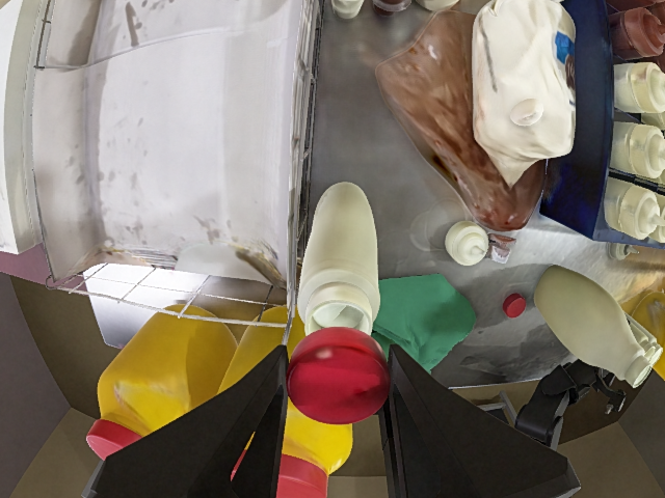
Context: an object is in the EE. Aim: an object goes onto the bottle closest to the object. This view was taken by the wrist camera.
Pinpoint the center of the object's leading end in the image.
(338, 369)
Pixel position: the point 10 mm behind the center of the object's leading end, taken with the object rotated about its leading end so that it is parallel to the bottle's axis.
(338, 387)
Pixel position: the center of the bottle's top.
(338, 329)
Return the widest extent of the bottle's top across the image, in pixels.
68 px
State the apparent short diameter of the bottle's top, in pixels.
54 px
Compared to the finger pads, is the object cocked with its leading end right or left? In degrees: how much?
0 deg
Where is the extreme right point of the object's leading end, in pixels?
(386, 368)
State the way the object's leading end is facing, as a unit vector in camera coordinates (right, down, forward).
[0.03, -0.18, 0.98]
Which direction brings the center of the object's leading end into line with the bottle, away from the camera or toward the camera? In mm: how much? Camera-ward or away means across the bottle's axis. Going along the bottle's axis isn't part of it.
Away, 2 mm
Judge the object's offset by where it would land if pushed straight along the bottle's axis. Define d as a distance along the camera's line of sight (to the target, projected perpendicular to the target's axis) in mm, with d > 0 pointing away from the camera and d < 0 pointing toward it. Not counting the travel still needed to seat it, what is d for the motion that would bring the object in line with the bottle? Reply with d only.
2
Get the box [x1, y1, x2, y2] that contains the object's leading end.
[290, 326, 386, 405]
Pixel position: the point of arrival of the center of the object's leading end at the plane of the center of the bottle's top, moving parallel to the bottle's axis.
(338, 325)
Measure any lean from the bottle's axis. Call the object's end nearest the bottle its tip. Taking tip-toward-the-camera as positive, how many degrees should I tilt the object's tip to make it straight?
10 degrees
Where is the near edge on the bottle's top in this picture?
(338, 300)
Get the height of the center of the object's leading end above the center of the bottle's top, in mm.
30 mm
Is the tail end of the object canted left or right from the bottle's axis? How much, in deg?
0 deg
